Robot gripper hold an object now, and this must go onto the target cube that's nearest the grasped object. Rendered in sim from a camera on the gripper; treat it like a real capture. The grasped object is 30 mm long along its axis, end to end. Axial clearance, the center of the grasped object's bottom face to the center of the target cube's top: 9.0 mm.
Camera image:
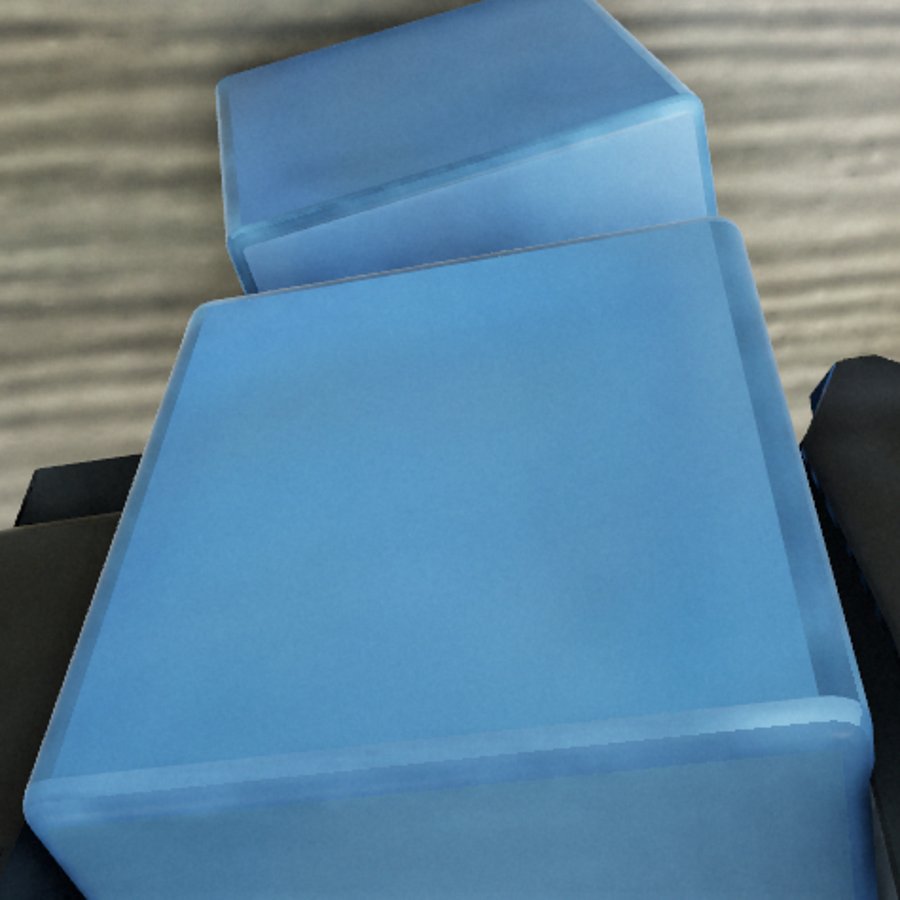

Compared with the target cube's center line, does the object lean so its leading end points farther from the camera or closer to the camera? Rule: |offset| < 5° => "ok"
ok
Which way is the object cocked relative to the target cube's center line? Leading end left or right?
right
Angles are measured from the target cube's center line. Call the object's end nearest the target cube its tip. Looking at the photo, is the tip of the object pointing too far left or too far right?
It's pointing too far right.
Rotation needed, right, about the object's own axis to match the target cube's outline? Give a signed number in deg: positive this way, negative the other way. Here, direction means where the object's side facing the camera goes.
0
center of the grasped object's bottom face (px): (507, 449)
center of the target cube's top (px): (519, 369)
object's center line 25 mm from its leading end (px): (504, 862)
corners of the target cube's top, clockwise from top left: (218, 238), (706, 88), (762, 474), (362, 604)
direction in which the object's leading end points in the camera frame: [0.03, -0.59, 0.80]
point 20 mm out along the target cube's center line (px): (610, 575)
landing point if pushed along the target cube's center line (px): (476, 367)
